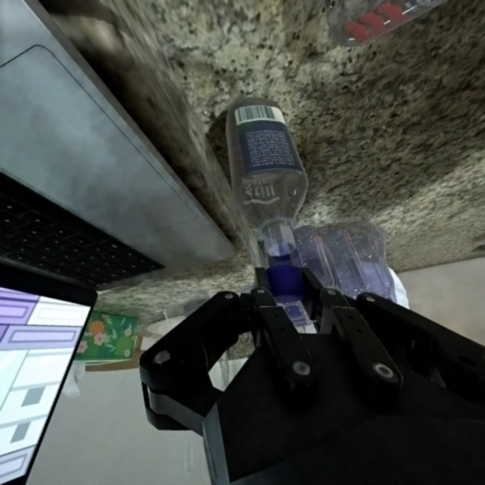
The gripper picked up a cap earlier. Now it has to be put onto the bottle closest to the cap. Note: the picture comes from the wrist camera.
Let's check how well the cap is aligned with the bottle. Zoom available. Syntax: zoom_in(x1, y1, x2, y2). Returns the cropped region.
zoom_in(230, 230, 330, 330)
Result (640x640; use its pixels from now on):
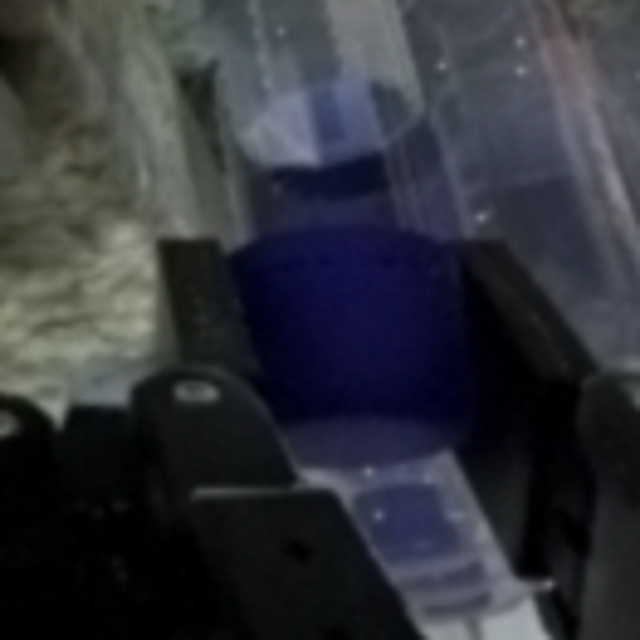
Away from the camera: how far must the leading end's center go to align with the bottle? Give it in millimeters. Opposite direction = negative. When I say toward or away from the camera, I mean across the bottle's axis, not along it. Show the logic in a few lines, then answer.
Leading end at [332, 273], bottle at [329, 124]
Gap along the axis ≈ 17.0 mm
Pushed straight on, it lands at [305, 147]
Its miss has a component of 17.9 px further from the camera
Scale that way ≈ 3.58 px/mm
Offset = 17.9 / 3.58 = 5.0 mm
Final answer: -5.0
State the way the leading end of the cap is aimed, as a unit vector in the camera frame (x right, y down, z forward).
[0.00, -0.86, 0.50]
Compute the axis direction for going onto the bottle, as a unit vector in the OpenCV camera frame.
[-0.11, -0.86, 0.51]
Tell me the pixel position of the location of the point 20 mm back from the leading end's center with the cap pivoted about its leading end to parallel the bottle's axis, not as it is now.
[368, 438]
